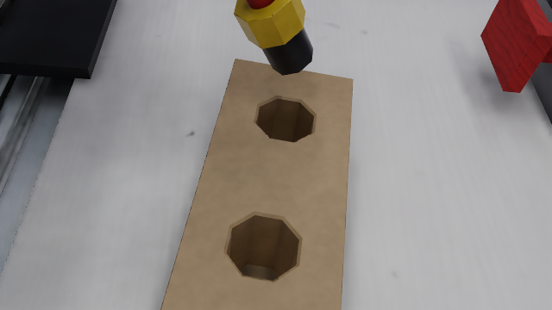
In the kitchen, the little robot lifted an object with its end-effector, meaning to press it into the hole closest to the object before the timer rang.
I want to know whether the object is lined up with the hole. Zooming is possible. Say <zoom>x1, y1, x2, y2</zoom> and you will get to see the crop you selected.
<zoom>200, 0, 400, 200</zoom>
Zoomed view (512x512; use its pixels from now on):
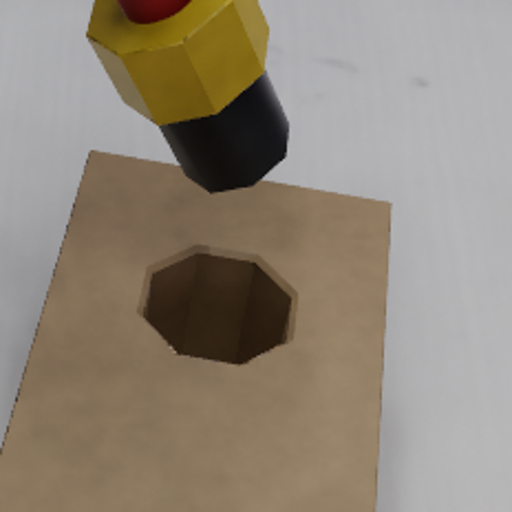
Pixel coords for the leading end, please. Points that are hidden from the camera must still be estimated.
[237, 151]
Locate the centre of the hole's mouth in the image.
[219, 302]
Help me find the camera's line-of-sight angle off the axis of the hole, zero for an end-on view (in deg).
44
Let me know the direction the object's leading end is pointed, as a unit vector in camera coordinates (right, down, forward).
[0.37, 0.54, 0.75]
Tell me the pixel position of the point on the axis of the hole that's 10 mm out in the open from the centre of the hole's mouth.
[226, 259]
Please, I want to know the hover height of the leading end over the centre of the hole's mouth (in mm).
29
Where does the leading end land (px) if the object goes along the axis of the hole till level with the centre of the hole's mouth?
[214, 287]
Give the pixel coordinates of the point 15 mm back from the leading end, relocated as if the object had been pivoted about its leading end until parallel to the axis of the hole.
[252, 68]
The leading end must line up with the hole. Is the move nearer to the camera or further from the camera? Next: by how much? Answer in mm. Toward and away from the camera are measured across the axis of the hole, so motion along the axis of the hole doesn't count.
3 mm nearer
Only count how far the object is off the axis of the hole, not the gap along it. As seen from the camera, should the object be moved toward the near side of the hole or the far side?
near
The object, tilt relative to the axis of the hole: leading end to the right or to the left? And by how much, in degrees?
27 degrees right
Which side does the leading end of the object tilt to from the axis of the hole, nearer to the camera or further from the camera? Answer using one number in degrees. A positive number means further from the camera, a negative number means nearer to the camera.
8
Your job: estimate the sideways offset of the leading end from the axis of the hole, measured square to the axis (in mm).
4
